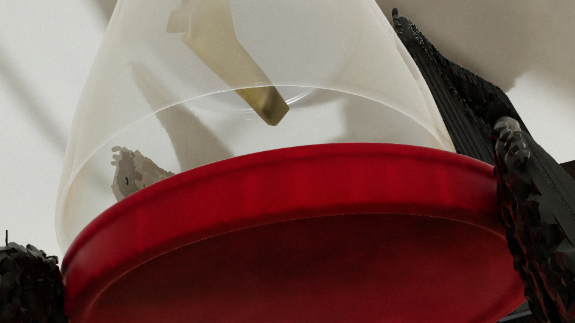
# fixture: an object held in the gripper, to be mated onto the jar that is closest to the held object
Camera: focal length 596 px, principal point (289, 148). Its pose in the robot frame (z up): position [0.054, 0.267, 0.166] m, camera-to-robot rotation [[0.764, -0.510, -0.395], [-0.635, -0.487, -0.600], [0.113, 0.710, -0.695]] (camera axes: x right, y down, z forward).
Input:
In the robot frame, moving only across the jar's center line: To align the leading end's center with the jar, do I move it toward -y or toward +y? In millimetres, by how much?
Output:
+y, 5 mm
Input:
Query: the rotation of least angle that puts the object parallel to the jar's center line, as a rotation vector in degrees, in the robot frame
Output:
[-7, 6, 0]
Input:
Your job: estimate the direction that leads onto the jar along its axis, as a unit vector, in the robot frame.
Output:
[0.00, 0.00, -1.00]
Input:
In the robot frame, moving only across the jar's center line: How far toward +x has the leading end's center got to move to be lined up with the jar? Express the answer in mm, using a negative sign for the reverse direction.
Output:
-5
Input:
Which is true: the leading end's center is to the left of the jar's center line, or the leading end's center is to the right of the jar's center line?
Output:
right
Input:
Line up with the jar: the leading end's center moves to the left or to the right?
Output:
left
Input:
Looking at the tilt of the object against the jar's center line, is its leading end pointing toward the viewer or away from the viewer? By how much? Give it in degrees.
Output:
toward, 9°
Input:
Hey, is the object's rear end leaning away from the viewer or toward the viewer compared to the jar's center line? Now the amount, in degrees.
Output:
away, 9°
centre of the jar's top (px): (267, 238)
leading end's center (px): (303, 274)
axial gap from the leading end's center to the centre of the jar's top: 10 mm
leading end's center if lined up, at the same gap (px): (271, 276)
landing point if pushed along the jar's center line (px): (297, 236)
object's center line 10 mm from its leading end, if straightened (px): (309, 316)
